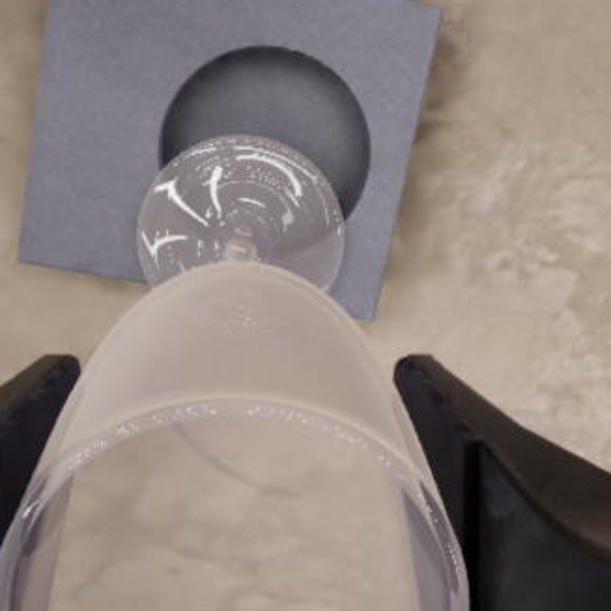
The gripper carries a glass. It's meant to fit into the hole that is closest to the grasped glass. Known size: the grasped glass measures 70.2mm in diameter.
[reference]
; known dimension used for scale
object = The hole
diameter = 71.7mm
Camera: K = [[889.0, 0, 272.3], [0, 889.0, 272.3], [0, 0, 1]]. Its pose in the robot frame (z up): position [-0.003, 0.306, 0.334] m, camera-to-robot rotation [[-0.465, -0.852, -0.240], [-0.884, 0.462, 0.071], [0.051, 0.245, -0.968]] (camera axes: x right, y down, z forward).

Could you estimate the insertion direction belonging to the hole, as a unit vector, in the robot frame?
[0.00, 0.00, -1.00]
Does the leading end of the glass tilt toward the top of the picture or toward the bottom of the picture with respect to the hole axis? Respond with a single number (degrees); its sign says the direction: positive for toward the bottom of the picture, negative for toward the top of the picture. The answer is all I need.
0
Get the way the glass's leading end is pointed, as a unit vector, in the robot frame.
[-0.02, -0.02, -1.00]
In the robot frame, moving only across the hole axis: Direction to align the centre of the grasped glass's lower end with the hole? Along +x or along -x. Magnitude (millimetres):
20.8 mm +x
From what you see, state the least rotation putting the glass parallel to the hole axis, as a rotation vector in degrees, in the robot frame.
[1, -1, 0]
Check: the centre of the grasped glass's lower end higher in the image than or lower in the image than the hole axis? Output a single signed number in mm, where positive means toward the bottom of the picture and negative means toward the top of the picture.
+27.8
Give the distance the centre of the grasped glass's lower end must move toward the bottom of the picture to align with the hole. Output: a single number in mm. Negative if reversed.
-27.8
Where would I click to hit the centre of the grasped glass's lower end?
(241, 238)
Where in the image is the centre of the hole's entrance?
(264, 155)
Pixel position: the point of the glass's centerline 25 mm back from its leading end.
(240, 254)
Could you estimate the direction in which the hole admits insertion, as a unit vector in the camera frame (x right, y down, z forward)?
[-0.05, -0.25, 0.97]
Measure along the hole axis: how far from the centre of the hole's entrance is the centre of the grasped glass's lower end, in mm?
Unclear when looking along the axis: roughly 0 to 18 mm. A look from the side would settle it.
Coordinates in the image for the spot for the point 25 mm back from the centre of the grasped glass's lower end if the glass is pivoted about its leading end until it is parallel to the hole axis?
(242, 254)
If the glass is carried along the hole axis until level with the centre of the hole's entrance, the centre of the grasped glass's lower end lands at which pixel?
(241, 236)
